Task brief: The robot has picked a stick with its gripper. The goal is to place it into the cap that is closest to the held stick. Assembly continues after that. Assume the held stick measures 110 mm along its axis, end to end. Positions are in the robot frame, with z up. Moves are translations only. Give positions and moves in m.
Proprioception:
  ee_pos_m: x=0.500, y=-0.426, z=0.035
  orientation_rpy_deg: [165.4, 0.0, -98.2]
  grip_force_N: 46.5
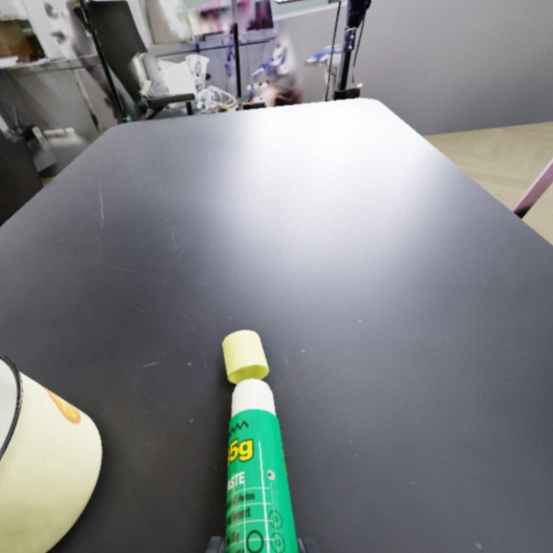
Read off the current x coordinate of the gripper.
0.500
